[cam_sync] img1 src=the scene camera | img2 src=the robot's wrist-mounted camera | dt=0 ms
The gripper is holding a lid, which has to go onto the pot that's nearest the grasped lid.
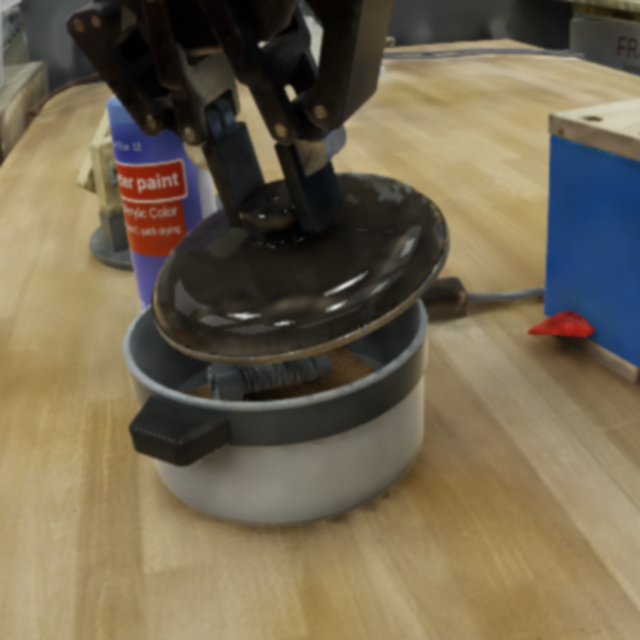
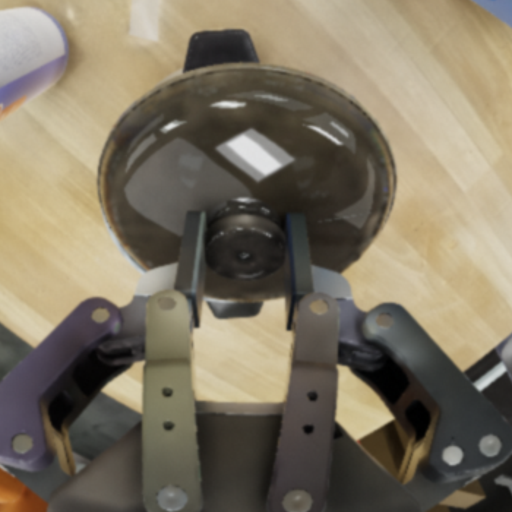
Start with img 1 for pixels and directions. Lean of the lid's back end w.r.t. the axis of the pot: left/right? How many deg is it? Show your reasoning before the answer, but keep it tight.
Leading end at [298, 265]
30 mm back along its center line: [277, 201]
If it were straight, that would be at [291, 194]
The difference has a component of 15.2 px left
At about 2.57 px/mm, that's 15.2 / 2.57 = 5.9 mm
Its back end leans asin(5.9 / 30) = 11° that way, so its leading end points right
Final answer: Left, 11°

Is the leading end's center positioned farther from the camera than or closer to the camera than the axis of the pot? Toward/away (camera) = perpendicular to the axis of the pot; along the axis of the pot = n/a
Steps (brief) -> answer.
Img 1: leading end at [298, 265], pot at [273, 320]
Img 2: leading end at [247, 200], pot at [230, 204]
Let g be the gap along the axis, d the offset away from img 1's camera, and s the offset to the right in img 1
s ≈ 12.4 mm
In img 1 it looks 21.1 mm out along the axis: 0.89 g + 0.45 d - 0.01 s = 21.1
In img 2 it looks -0.8 mm out along the axis: 0.48 g - 0.74 d - 0.47 s = -0.8
Solving: g = 20.5 mm, d = 6.5 mm
Final answer: Farther

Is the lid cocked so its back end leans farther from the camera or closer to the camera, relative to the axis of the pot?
Closer
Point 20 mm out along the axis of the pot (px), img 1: [268, 275]
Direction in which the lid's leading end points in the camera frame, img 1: [0.24, 0.82, 0.52]
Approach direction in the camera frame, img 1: [0.06, 0.92, 0.40]
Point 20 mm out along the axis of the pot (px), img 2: [232, 226]
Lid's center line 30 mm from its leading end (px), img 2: [246, 253]
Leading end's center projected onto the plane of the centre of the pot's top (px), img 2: [243, 179]
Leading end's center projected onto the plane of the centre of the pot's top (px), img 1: [302, 310]

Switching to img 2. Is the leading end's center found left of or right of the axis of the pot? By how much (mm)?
Right, 7.4 mm

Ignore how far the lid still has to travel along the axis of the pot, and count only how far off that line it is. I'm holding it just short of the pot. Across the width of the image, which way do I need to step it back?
To the left.

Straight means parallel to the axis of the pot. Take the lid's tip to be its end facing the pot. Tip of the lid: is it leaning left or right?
Right.

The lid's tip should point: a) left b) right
a
